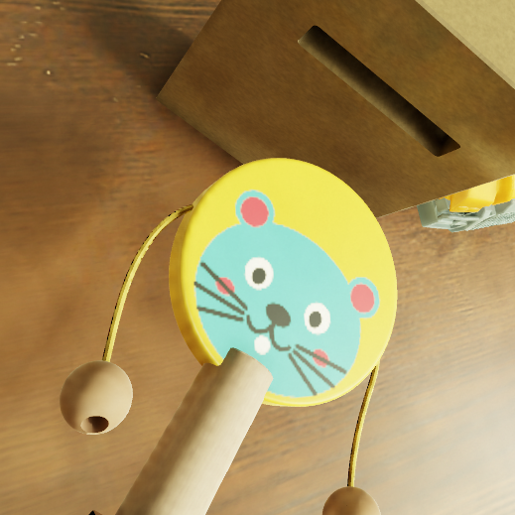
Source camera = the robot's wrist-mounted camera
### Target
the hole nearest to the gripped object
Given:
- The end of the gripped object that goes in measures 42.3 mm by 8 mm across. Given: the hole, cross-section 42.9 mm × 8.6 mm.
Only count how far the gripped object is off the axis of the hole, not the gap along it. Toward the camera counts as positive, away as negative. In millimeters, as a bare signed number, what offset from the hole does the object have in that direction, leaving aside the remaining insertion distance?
-15

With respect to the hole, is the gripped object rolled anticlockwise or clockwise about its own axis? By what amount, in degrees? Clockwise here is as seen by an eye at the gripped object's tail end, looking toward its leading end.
Clockwise, 1°

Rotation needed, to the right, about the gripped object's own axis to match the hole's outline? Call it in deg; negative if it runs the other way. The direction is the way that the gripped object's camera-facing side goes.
-1

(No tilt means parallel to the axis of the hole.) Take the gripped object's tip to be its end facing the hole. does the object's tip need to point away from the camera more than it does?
no

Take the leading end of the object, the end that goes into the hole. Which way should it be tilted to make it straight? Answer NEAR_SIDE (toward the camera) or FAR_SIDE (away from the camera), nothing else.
NEAR_SIDE
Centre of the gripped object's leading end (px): [338, 188]
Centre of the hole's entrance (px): [380, 95]
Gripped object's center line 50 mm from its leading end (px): [234, 381]
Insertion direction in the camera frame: [0.46, -0.79, 0.41]
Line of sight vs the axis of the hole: 52°

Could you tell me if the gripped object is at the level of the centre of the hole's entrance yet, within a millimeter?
No
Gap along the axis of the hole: 18 mm
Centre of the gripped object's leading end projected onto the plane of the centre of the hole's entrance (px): [368, 132]
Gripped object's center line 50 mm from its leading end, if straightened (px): [234, 386]
